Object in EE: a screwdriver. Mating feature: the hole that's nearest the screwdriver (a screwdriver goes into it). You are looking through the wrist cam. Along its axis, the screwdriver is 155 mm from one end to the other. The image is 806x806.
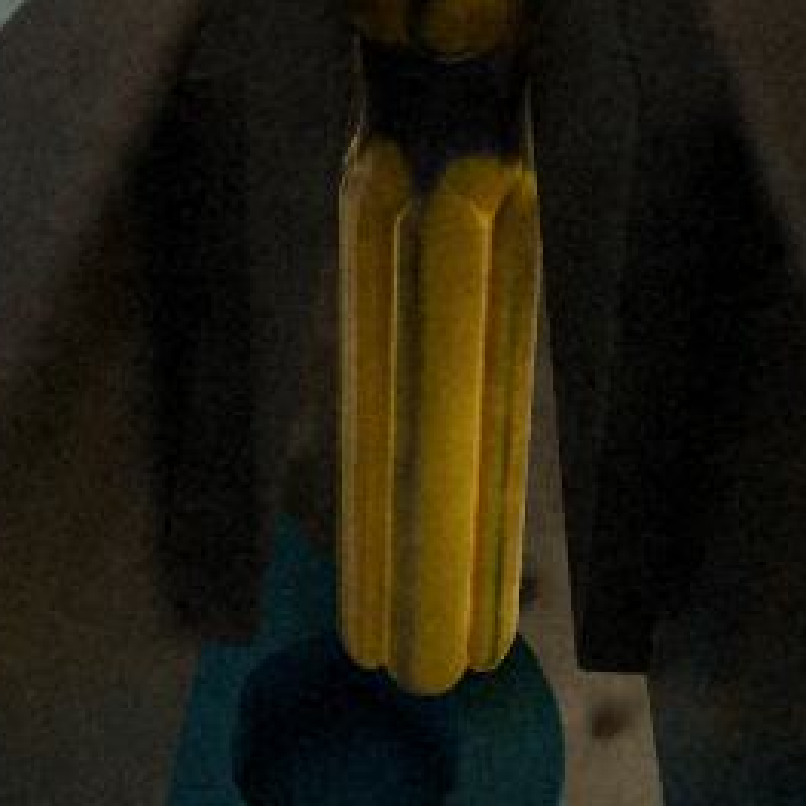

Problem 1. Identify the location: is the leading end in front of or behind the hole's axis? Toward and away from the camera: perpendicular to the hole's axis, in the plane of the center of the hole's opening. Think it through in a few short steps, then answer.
Leading end at (426, 626), hole at (347, 727)
Gap along the axis ≈ 0.9 mm
Pushed straight in, it lands at (425, 633)
Its miss has a component of 95.1 px away from the viewer
Scale that way ≈ 9.99 px/mm
Offset = 95.1 / 9.99 = 9.5 mm
Final answer: behind
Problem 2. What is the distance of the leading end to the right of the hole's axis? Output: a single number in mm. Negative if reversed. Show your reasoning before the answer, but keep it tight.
Leading end at (426, 626), hole at (347, 727)
Gap along the axis ≈ 0.9 mm
Pushed straight in, it lands at (425, 633)
Its miss has a component of 75.1 px to the right
Scale that way ≈ 11.25 px/mm
Offset = 75.1 / 11.25 = 6.7 mm
Final answer: 6.7
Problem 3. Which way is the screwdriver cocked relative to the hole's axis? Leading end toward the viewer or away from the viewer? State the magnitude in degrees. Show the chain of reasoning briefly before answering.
Leading end at (426, 626)
50 mm back along its center line: (441, 141)
If it were straight, that would be at (447, 143)
The difference has a component of 1.8 px away from the viewer
At about 6.06 px/mm, that's 1.8 / 6.06 = 0.3 mm
Its tail end leans asin(0.3 / 50) = 0° that way
Final answer: 0 degrees
